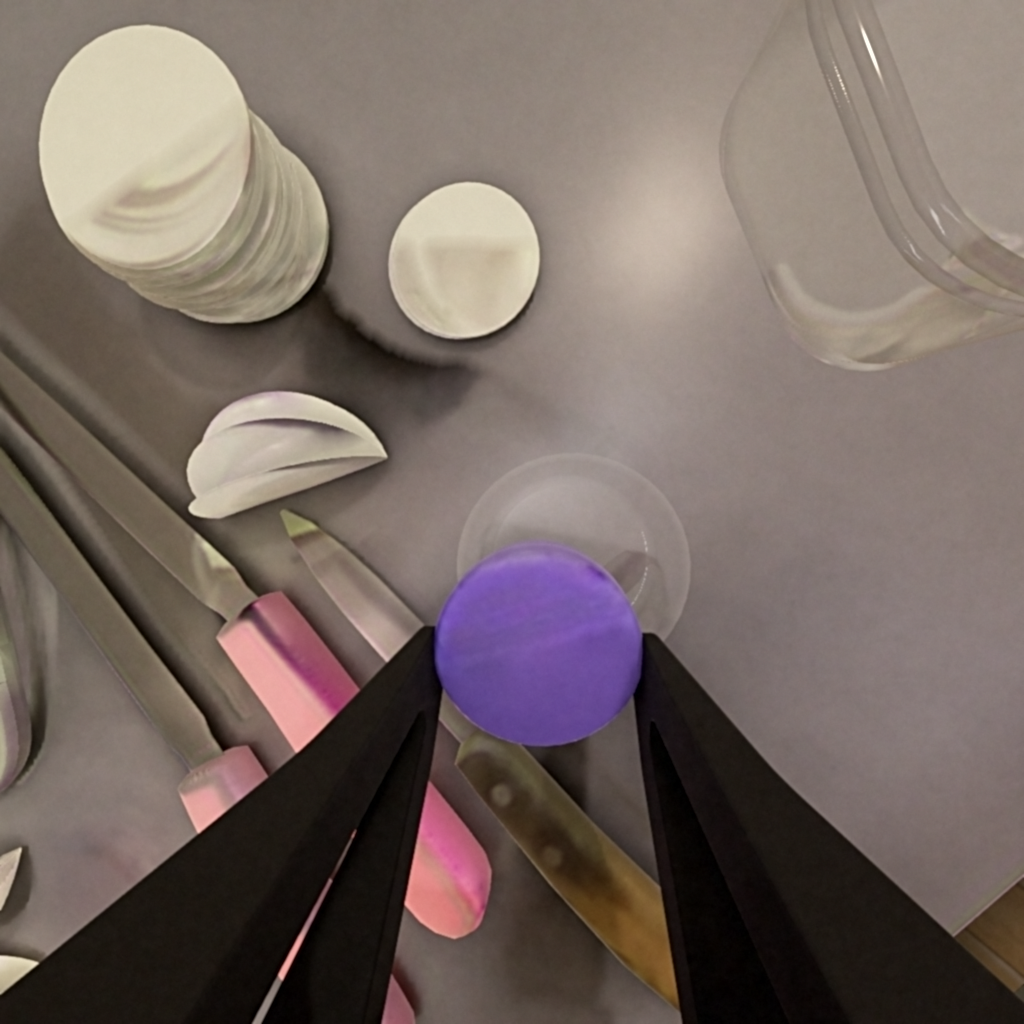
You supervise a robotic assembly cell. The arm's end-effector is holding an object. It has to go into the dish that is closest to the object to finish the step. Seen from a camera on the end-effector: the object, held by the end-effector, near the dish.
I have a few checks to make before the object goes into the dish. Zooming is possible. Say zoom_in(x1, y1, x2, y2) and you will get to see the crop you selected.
zoom_in(290, 300, 850, 860)
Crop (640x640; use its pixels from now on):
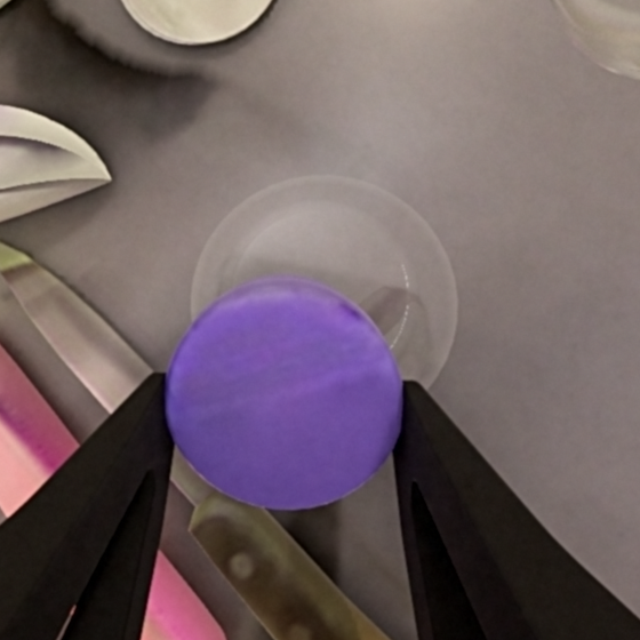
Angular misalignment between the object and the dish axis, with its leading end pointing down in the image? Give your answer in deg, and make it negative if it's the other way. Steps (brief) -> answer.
Leading end at (283, 361)
10 mm back along its center line: (282, 383)
If it were straight, that would be at (282, 379)
The difference has a component of 4.3 px down in the image
At about 5.29 px/mm, that's 4.3 / 5.29 = 0.8 mm
Its back end leans asin(0.8 / 10) = 5° that way, so its leading end points up in the image
Answer: -5
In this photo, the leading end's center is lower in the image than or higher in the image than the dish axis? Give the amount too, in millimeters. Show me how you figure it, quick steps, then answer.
Leading end at (283, 361), dish at (320, 308)
Gap along the axis ≈ 10.9 mm
Pushed straight in, it lands at (284, 346)
Its miss has a component of 39.3 px down in the image
Scale that way ≈ 4.31 px/mm
Offset = 39.3 / 4.31 = 9.1 mm
Answer: lower, 9.1 mm
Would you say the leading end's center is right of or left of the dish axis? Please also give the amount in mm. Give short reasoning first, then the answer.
Leading end at (283, 361), dish at (320, 308)
Gap along the axis ≈ 10.9 mm
Pushed straight in, it lands at (284, 346)
Its miss has a component of 36.1 px left
Scale that way ≈ 4.4 px/mm
Offset = 36.1 / 4.4 = 8.2 mm
Answer: left, 8.2 mm
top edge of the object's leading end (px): (283, 272)
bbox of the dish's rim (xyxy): [199, 183, 448, 427]
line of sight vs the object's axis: 23°
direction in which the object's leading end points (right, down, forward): [0.08, -0.15, 0.99]
